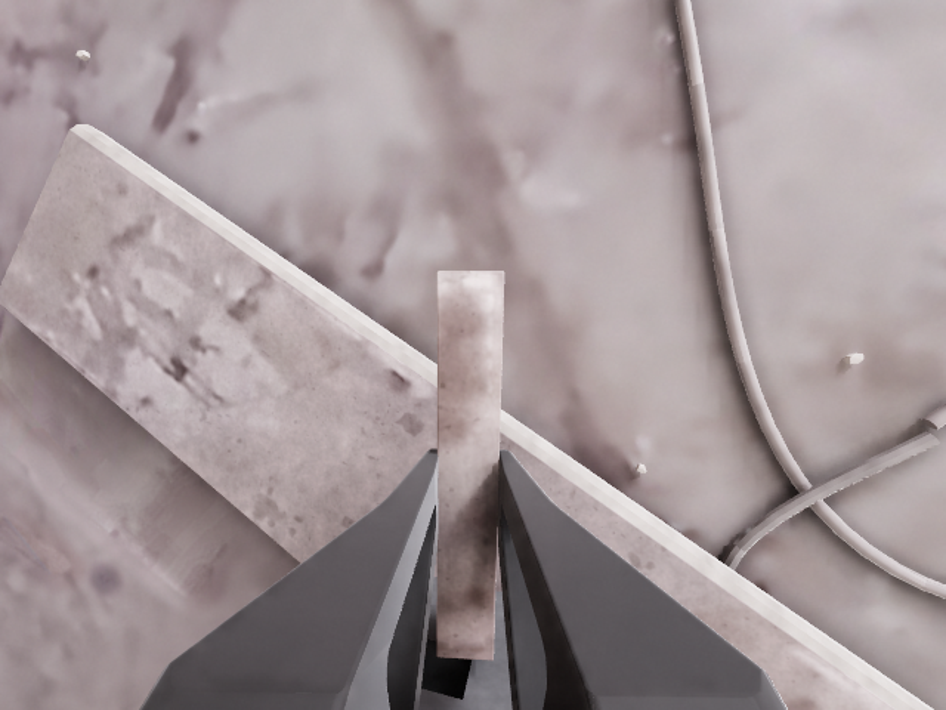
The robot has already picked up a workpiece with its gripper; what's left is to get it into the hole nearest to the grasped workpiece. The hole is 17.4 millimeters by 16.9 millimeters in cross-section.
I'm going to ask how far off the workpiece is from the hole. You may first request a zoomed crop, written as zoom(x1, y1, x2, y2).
zoom(340, 400, 650, 710)
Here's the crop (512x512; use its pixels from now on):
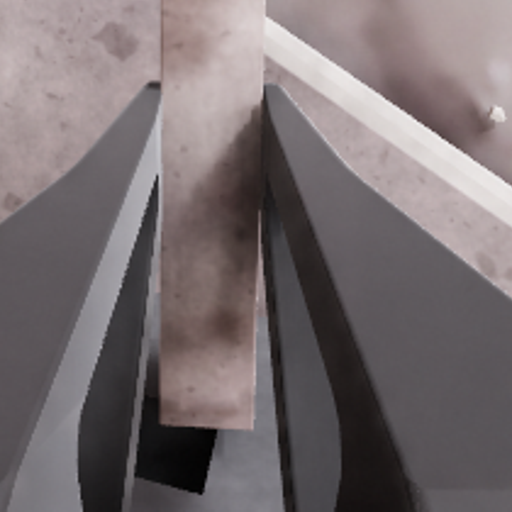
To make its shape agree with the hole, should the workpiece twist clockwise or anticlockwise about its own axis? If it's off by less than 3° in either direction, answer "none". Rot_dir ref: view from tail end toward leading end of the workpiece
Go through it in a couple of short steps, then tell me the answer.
Across its leading end, its midline runs from (164, 389) to (252, 393)
Matched to the hole, that would run from (165, 383) to (252, 399)
So it's rolled about 9° anticlockwise
Final answer: Clockwise
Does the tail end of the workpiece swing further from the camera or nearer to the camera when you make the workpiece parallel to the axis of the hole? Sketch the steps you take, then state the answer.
If it were straight, the workpiece would be seen about 50° from end-on
It's seen about 46° from end-on
Its tail end leans 50 - 46 = 4° nearer to the camera, so its leading end points further from the camera
Final answer: Further
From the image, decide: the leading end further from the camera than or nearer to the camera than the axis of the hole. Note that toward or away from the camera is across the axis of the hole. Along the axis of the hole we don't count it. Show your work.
Leading end at (208, 391), hole at (165, 439)
Gap along the axis ≈ 8.1 mm
Pushed straight in, it lands at (203, 432)
Its miss has a component of 12.5 px further from the camera
Scale that way ≈ 4.69 px/mm
Offset = 12.5 / 4.69 = 2.7 mm
Final answer: Further
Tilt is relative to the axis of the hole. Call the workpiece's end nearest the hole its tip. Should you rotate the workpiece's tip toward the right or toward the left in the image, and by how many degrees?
Toward the left, 5°
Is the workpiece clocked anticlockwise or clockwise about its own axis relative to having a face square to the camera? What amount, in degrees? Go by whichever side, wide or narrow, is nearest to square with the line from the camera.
Clockwise, 2°
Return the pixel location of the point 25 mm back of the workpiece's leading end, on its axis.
(210, 266)
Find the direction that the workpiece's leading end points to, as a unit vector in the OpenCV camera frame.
[-0.02, 0.99, 0.17]
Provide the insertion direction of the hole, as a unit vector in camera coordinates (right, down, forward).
[-0.11, 0.99, 0.10]
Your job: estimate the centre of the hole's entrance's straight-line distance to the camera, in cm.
15.2 cm
